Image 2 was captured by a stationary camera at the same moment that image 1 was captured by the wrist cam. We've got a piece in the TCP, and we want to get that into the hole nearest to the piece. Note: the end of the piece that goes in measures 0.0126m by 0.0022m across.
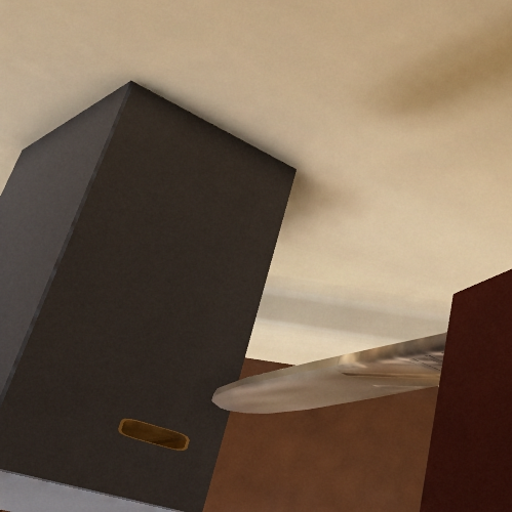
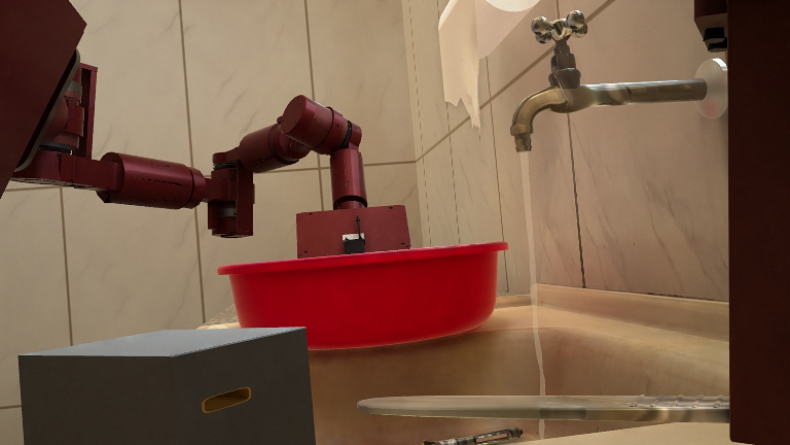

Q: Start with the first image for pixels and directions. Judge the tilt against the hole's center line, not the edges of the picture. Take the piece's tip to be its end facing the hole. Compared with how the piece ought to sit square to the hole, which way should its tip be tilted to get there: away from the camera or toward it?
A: Toward it

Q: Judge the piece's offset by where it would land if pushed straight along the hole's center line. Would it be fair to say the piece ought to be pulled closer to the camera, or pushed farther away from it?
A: pushed

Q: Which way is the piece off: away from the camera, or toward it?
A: toward

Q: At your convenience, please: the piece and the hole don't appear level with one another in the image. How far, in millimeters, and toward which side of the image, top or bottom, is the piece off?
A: Toward the top, 3.1 mm
